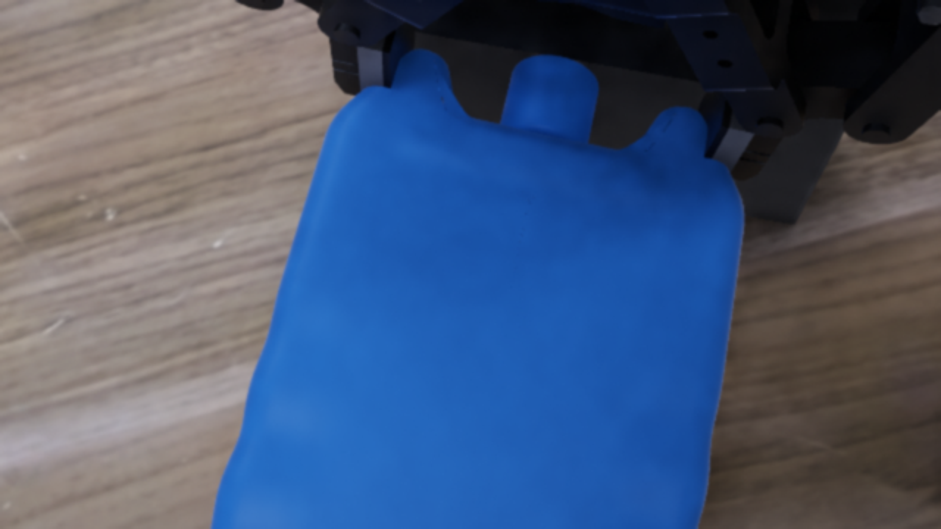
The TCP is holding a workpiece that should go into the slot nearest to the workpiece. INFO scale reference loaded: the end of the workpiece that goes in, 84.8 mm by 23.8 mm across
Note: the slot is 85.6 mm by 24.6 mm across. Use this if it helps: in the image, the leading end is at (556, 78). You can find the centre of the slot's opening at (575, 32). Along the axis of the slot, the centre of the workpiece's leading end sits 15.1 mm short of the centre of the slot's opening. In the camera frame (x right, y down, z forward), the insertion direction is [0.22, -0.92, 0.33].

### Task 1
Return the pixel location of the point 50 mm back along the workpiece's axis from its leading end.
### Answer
(510, 282)
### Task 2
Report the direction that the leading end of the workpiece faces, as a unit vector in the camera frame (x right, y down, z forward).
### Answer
[0.21, -0.89, 0.41]
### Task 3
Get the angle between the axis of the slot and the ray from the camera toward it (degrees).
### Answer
59°
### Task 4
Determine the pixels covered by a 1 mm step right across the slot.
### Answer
4.4
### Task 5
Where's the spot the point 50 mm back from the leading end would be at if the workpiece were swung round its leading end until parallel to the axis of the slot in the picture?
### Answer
(508, 289)
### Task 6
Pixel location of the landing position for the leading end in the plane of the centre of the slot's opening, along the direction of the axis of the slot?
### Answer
(569, 20)
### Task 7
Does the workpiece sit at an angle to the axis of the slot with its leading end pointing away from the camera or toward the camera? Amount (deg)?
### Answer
Away, 5°
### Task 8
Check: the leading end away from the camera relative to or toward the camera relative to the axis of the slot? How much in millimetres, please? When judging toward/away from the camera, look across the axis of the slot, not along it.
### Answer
Toward, 4.8 mm
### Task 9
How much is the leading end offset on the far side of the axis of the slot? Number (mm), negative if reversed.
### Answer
-4.8
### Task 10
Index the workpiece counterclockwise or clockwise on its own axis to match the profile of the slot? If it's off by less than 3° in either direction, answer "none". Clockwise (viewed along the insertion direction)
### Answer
Counterclockwise
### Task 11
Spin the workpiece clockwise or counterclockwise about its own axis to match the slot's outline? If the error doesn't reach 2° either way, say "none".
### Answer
Counterclockwise
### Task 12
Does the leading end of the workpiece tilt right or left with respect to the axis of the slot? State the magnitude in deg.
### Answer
0°
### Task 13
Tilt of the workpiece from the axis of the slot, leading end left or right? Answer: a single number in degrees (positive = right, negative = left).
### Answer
0
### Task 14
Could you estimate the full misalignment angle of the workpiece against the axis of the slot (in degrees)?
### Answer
5°
